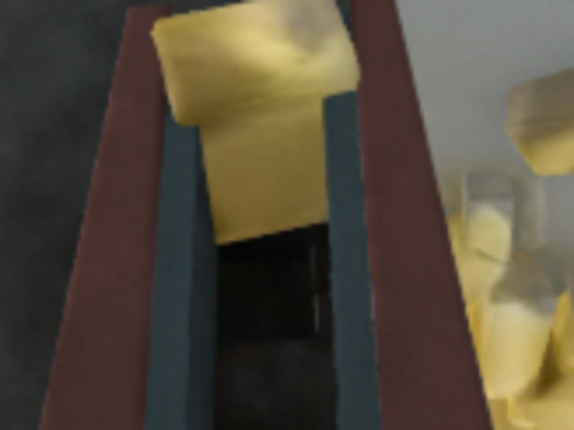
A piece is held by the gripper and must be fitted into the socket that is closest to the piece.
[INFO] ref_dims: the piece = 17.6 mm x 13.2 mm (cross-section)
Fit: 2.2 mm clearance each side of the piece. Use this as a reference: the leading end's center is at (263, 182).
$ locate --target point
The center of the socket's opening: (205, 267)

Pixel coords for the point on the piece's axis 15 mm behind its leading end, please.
(258, 81)
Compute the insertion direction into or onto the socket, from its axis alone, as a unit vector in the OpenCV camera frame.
[0.07, 0.76, 0.65]
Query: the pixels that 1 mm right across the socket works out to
9.9
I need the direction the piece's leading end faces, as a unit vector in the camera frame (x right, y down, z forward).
[0.06, 0.76, 0.65]
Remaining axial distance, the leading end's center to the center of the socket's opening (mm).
7.4 mm
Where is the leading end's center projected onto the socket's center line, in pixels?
(200, 222)
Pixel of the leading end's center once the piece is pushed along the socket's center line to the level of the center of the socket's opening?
(265, 227)
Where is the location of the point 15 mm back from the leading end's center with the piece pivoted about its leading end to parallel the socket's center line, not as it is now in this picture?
(257, 81)
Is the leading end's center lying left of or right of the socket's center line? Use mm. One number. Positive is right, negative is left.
6.5
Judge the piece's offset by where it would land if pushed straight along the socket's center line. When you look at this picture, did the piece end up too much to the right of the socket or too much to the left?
right
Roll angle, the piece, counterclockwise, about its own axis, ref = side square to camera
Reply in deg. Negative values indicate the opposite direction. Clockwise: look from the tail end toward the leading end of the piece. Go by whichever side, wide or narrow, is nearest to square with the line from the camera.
11.8
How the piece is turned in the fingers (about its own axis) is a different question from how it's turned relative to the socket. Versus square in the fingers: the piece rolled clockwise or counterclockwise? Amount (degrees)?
counterclockwise, 13.6°
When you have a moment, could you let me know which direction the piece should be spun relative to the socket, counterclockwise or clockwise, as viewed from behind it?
Clockwise
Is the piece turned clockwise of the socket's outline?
No.
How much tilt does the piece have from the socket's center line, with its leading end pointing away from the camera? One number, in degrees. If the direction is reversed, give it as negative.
0.2
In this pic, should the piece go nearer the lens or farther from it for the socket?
Nearer
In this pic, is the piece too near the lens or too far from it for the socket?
Too far
